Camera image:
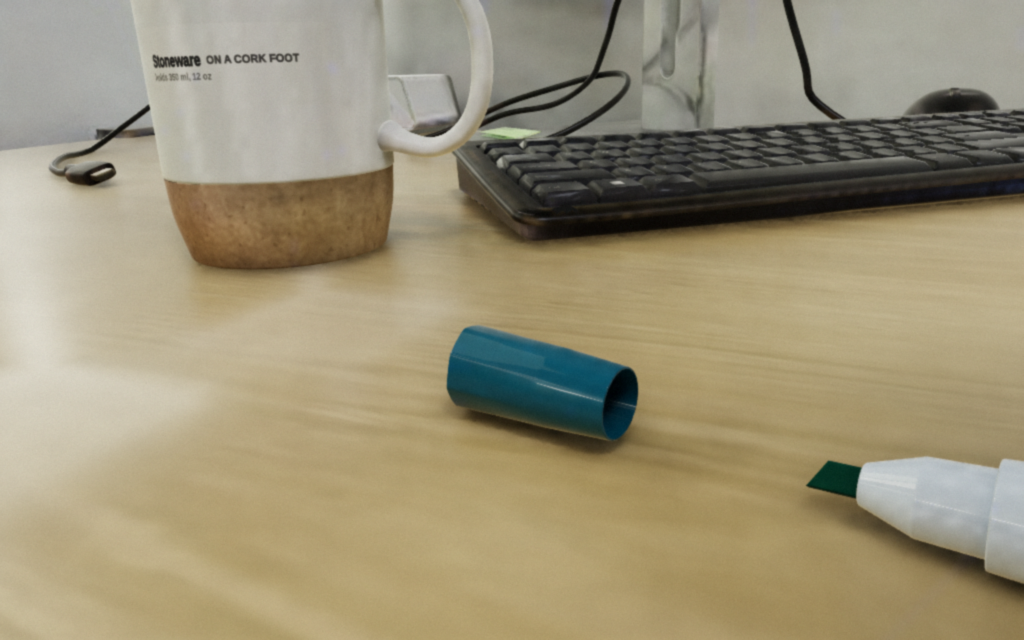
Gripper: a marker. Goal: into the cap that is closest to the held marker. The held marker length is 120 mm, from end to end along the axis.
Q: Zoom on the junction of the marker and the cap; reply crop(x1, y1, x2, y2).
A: crop(454, 70, 1024, 640)
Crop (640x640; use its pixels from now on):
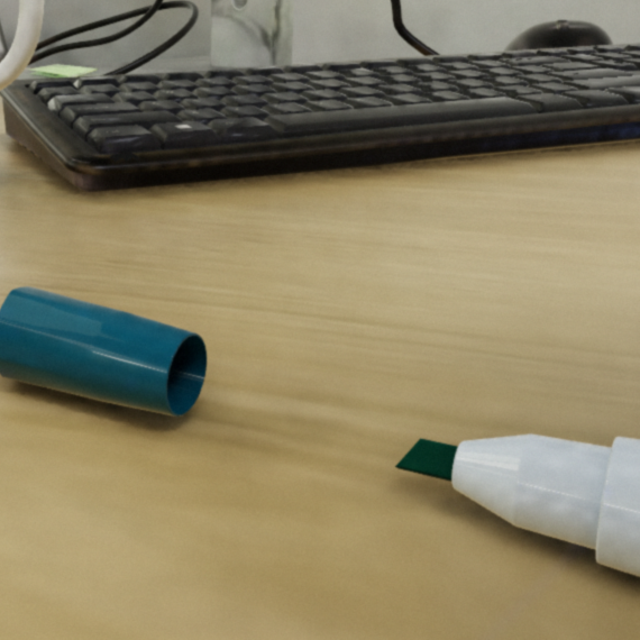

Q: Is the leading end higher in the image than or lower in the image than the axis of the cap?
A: Lower

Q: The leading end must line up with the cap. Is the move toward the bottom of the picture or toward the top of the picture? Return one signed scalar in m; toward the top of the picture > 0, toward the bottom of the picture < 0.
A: +0.0039

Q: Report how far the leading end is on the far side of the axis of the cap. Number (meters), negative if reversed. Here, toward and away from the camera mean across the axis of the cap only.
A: +0.0013

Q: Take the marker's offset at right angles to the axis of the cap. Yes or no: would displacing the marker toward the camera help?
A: Yes

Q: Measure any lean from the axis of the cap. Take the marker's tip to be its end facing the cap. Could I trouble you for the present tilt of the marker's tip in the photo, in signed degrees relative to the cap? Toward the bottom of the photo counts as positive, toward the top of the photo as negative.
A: +2°

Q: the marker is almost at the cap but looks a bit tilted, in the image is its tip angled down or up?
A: its tip is angled down.

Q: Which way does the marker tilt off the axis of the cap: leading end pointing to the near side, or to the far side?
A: Far side

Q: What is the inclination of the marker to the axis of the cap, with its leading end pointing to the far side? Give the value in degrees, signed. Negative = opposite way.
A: +2
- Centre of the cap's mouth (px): (187, 375)
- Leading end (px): (399, 458)
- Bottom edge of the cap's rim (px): (177, 414)
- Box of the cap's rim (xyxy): [167, 335, 205, 414]
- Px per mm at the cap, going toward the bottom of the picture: 6.2
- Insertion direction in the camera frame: [-0.80, -0.16, 0.57]
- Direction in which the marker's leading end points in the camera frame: [-0.79, -0.11, 0.60]
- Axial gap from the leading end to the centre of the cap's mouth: 0.0338 m
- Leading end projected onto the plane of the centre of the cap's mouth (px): (184, 399)
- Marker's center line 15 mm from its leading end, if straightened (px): (518, 490)
